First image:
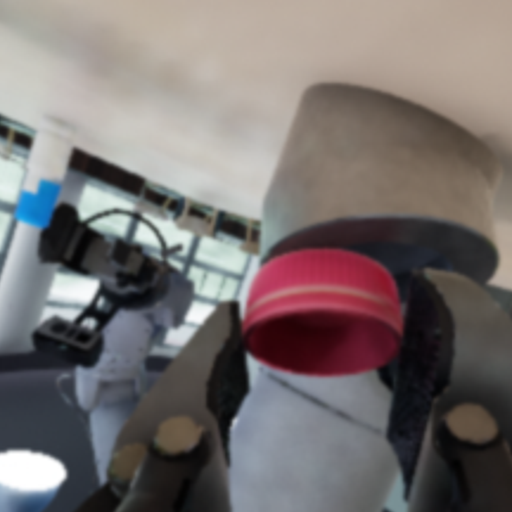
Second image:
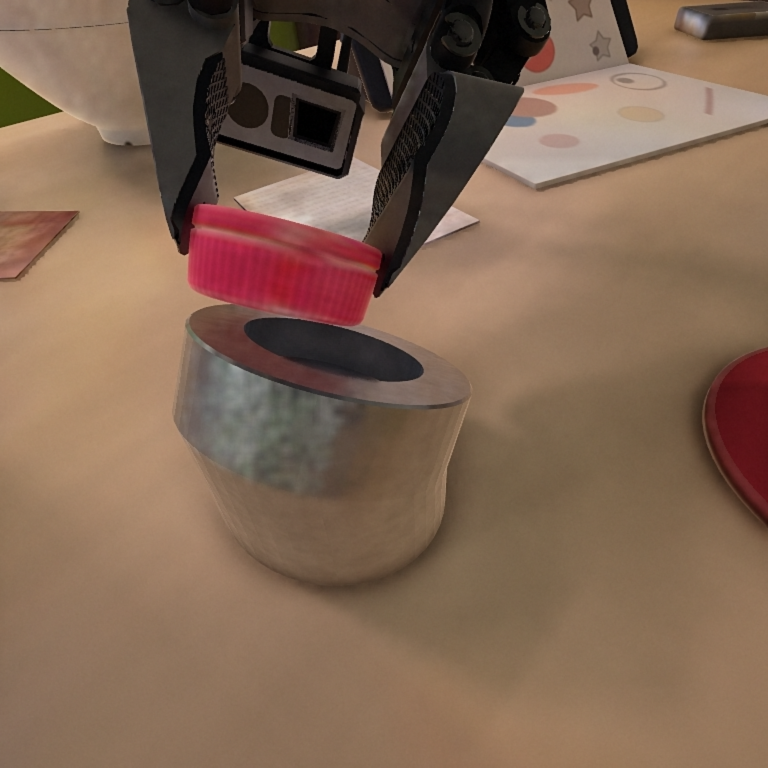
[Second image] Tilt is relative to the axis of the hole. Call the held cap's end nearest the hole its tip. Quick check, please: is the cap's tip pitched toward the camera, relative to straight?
Yes
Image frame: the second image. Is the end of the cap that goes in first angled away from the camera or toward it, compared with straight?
toward
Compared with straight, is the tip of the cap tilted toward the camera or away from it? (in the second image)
The tip is tilted 8.2° toward the camera.
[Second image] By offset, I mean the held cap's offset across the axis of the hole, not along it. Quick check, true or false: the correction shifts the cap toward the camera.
True
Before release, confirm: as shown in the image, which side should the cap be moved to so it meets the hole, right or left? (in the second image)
Right
